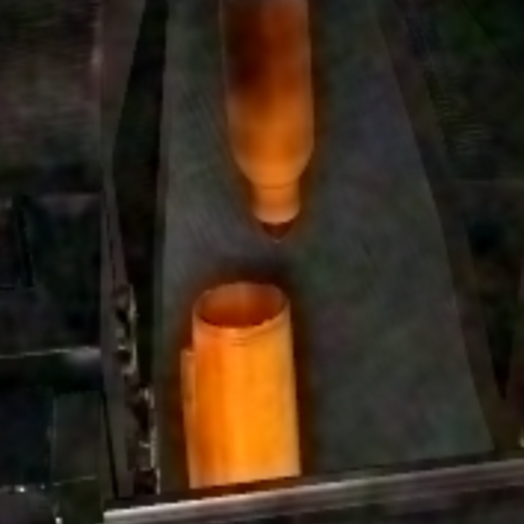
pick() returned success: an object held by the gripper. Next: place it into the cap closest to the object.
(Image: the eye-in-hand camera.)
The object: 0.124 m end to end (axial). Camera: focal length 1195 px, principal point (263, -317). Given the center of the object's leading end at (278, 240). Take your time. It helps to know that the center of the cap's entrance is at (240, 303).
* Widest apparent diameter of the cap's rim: 83 px
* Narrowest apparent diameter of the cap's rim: 43 px
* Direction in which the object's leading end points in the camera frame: [0.06, 0.98, 0.19]
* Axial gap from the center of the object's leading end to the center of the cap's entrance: 8.9 mm
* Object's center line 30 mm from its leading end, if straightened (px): (264, 17)
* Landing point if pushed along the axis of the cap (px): (282, 306)
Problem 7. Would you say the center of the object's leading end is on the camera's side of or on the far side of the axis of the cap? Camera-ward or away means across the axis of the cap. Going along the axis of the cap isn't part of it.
Camera's side
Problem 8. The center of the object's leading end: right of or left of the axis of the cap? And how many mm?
Right, 5.6 mm
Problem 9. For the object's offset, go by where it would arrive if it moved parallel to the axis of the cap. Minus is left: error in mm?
5.6 mm
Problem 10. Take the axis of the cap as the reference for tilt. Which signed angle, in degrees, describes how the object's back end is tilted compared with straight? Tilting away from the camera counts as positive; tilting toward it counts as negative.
-11.2°
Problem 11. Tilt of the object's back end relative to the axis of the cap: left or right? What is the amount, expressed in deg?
Left, 0.3°
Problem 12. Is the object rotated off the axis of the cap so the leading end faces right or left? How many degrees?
Right, 0.3°
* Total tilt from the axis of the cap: 11.2°
